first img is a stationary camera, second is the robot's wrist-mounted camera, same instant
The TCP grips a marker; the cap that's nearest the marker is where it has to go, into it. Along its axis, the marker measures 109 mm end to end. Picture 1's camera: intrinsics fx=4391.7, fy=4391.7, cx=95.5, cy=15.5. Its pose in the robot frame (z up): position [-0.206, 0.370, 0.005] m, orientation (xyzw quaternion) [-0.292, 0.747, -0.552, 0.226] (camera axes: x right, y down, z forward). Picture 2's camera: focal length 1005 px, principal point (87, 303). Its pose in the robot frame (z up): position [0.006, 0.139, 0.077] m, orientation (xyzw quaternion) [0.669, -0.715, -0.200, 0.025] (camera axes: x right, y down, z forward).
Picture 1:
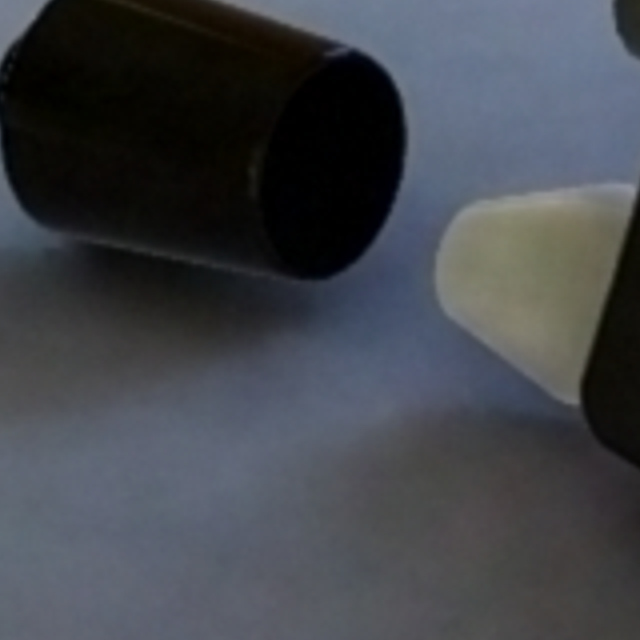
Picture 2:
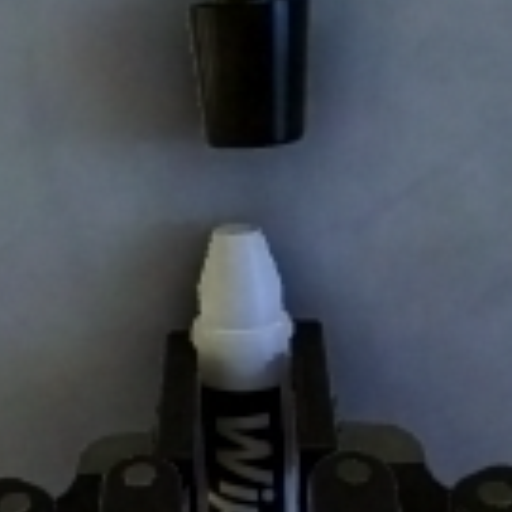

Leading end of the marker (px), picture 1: (474, 261)
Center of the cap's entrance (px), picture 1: (332, 167)
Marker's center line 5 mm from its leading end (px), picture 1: (534, 277)
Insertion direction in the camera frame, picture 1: [-0.73, -0.19, 0.66]
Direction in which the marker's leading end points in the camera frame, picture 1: [-0.72, -0.17, 0.67]
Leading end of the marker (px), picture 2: (236, 229)
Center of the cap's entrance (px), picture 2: (255, 139)
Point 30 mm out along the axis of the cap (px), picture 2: (264, 310)
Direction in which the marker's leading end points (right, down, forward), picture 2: [-0.09, -0.95, -0.29]
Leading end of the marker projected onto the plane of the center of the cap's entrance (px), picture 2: (231, 139)
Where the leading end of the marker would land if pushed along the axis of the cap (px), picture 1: (292, 209)
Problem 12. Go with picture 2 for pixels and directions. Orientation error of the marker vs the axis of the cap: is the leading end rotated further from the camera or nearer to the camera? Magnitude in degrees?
1° further
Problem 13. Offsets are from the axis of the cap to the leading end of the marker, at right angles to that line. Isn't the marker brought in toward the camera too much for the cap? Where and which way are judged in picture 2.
No
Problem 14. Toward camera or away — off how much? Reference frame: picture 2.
2.3 mm away from the camera.
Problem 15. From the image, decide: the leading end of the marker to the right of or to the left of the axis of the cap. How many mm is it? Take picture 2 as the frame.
3.9 mm left
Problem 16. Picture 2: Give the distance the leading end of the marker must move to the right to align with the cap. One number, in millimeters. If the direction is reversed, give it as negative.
+3.9
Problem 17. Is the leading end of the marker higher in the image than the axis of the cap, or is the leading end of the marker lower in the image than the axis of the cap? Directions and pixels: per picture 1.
Lower
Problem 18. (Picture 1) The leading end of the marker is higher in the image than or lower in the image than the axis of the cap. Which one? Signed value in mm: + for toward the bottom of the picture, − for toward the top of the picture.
+3.5
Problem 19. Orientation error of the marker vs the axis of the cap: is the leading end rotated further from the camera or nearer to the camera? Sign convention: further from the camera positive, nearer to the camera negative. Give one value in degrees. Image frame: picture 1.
+1
